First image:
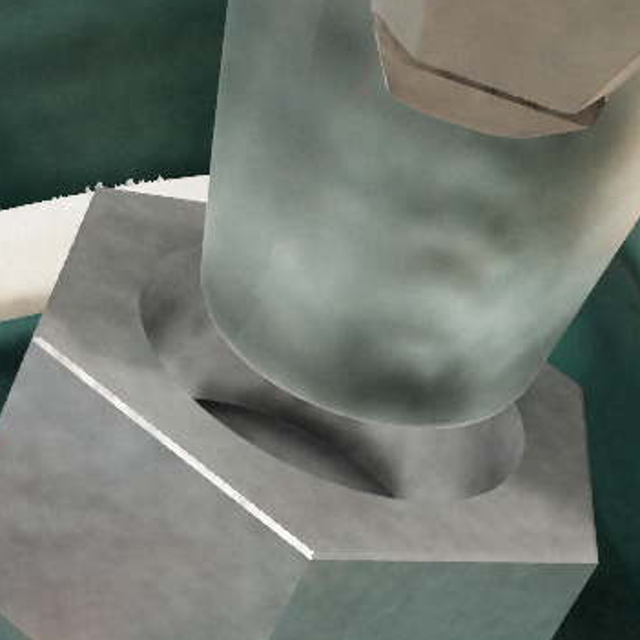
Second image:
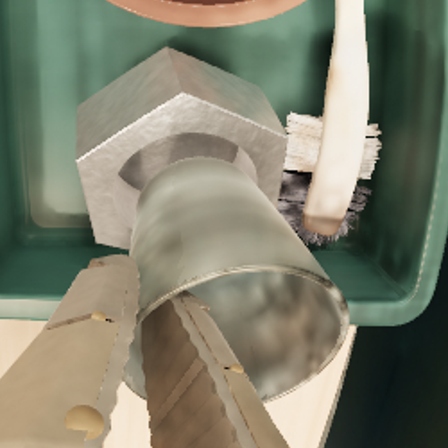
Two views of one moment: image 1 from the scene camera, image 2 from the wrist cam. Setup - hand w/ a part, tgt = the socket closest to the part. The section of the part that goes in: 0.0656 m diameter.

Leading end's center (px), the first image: (367, 324)
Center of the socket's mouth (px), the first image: (338, 363)
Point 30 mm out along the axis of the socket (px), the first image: (417, 207)
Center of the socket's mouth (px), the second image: (186, 192)
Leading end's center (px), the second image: (197, 208)
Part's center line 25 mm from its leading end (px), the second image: (207, 243)
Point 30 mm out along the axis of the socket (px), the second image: (198, 242)
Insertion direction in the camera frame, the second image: [-0.08, -0.81, 0.58]
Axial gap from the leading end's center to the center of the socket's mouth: 5 mm
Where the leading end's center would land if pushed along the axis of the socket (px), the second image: (194, 200)
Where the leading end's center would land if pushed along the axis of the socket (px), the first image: (354, 351)
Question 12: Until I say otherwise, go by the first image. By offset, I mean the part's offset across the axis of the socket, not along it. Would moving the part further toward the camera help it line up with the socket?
Yes
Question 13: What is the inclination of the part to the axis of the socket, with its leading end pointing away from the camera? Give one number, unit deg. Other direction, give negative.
6
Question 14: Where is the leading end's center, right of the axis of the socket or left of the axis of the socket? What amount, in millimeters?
1 mm right
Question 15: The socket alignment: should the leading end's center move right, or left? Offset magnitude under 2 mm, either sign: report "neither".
neither
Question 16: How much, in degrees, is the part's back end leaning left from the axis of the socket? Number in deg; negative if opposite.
6
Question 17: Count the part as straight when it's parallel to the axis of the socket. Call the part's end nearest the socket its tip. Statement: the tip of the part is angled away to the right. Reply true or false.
true
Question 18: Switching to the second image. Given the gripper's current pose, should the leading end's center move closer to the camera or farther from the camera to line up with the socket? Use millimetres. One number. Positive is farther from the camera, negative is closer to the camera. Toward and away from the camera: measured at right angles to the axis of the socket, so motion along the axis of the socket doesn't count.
-6
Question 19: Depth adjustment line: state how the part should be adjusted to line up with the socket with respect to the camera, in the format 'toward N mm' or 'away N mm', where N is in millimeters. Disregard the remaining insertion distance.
toward 6 mm
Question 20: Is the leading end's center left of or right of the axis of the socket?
Right
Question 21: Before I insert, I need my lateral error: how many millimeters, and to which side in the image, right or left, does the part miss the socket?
3 mm, right
